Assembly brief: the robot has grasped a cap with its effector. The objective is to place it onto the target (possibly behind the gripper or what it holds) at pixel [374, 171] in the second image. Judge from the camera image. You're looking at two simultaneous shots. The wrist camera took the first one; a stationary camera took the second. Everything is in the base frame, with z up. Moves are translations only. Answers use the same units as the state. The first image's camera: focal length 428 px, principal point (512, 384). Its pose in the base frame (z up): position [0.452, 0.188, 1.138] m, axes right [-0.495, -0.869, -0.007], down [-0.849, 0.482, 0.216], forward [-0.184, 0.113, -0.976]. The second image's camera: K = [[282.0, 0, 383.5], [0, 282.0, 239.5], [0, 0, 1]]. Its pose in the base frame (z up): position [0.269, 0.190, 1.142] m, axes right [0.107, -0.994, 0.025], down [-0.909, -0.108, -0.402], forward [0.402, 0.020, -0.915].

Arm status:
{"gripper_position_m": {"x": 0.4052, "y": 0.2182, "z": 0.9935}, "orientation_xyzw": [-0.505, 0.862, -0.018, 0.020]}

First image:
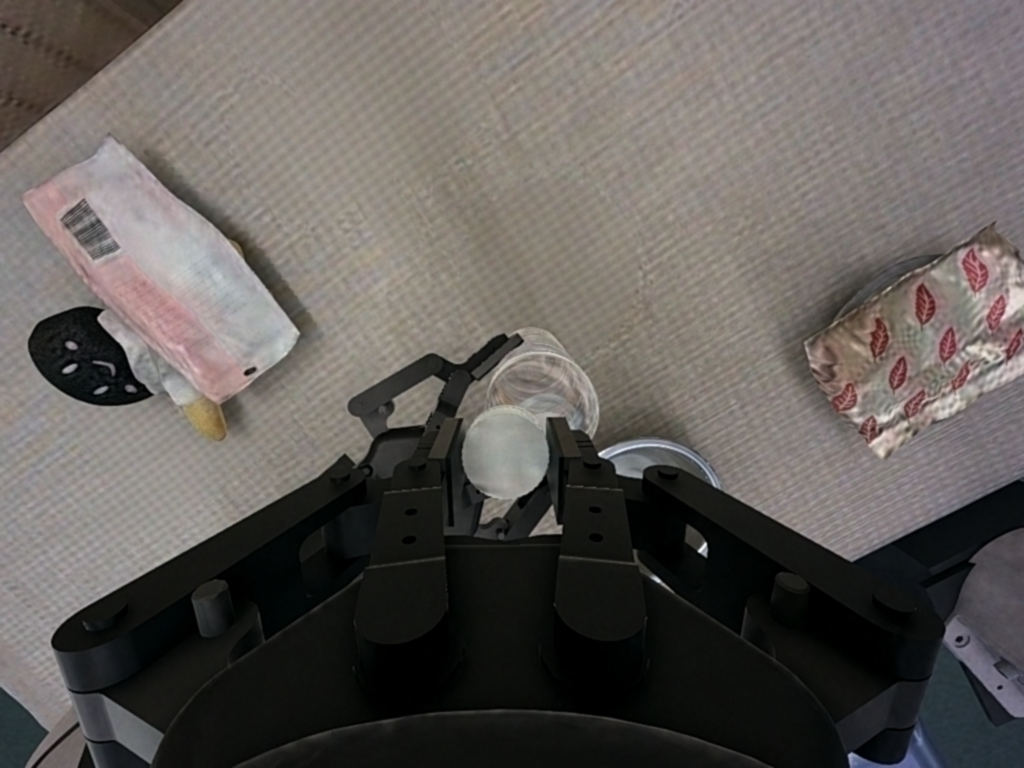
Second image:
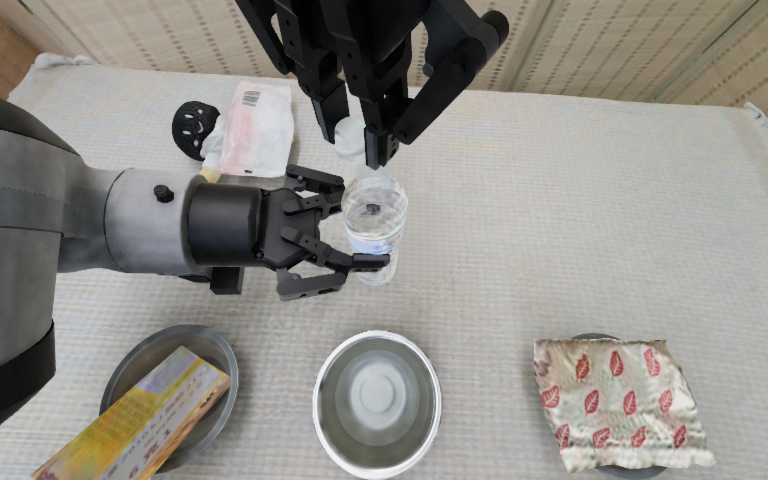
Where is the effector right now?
{"x": 0.4052, "y": 0.2182, "z": 0.9935}

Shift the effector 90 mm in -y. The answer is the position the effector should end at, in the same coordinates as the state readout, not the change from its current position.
{"x": 0.4052, "y": 0.1282, "z": 0.9935}

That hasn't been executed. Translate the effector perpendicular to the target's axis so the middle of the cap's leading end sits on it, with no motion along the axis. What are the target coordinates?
{"x": 0.3953, "y": 0.2049, "z": 0.9935}
